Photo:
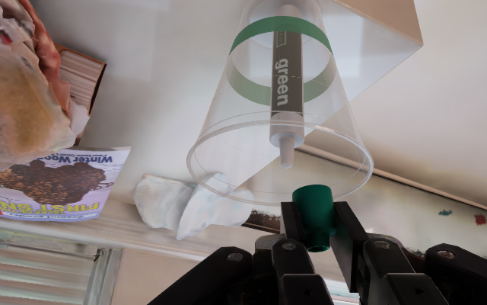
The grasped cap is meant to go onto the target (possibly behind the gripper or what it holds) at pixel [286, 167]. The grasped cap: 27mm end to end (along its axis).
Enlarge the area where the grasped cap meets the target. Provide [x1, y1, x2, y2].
[250, 140, 380, 270]
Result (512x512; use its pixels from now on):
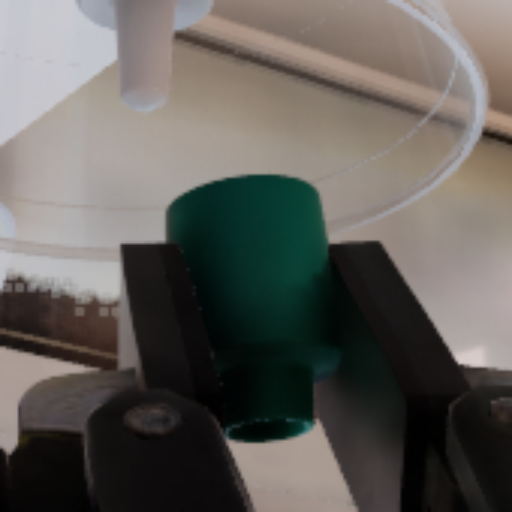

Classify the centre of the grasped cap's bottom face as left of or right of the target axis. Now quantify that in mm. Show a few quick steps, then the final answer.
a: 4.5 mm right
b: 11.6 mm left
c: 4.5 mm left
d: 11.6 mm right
Leading end at (241, 202), target at (143, 108)
Gap along the axis ≈ 12.7 mm
Pushed straight on, it lands at (238, 107)
Its miss has a component of 94.6 px right
Scale that way ≈ 8.18 px/mm
Offset = 94.6 / 8.18 = 11.6 mm
Answer: d

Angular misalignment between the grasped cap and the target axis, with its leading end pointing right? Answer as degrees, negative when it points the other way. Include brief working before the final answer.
Leading end at (241, 202)
20 mm back along its center line: (259, 366)
If it were straight, that would be at (245, 368)
The difference has a component of 13.7 px right
At about 9.12 px/mm, that's 13.7 / 9.12 = 1.5 mm
Its rear end leans asin(1.5 / 20) = 4° that way, so its leading end points left
Answer: -4

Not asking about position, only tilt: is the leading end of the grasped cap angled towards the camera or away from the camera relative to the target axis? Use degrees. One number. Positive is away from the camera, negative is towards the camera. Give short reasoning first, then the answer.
If it were straight, the grasped cap would be seen about 67° from end-on
It's seen about 66° from end-on
Its rear end leans 67 - 66 = 1° towards the camera, so its leading end points away from the camera
Answer: 1

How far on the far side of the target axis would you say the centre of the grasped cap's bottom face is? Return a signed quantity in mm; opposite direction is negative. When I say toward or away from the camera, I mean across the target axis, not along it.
-0.4

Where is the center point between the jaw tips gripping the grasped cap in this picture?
(246, 319)

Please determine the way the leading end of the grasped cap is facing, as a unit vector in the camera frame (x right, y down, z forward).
[0.00, -0.86, 0.52]

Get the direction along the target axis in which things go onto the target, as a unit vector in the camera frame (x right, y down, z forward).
[0.07, -0.87, 0.48]

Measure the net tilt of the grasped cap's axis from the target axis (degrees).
5°
